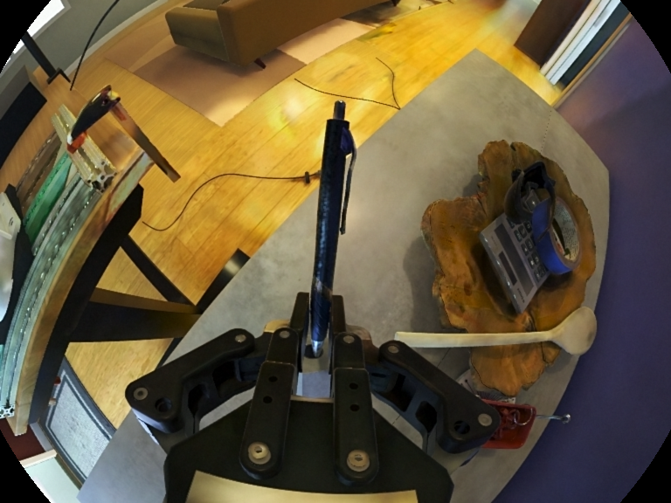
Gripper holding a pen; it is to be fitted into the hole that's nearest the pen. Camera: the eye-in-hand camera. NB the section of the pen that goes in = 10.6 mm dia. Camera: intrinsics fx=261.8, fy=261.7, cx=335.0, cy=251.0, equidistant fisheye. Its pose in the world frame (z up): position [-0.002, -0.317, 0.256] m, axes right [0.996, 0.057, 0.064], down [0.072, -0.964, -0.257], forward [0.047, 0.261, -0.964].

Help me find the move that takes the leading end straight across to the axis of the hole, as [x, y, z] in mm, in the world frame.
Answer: [-3.2, 3.2, -4.6]
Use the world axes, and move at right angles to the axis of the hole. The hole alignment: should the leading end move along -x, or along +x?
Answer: -x
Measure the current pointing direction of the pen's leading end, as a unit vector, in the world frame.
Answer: [-0.01, -0.83, -0.56]
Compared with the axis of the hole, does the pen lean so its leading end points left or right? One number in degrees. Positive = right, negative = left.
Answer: -1
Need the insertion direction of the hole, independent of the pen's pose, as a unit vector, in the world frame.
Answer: [0.00, -0.82, -0.57]
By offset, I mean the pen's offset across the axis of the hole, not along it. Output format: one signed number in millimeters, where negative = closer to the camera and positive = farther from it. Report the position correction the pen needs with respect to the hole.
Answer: 6
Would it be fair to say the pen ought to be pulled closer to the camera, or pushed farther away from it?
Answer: pushed
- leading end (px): [316, 355]
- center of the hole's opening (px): [312, 351]
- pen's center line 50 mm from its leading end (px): [322, 285]
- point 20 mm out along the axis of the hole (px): [313, 327]
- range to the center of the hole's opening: 17.5 cm
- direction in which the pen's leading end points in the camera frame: [-0.10, 0.94, 0.32]
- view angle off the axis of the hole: 49°
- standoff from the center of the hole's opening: 2 mm
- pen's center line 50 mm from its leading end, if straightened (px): [321, 286]
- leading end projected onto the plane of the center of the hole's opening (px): [316, 357]
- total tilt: 1°
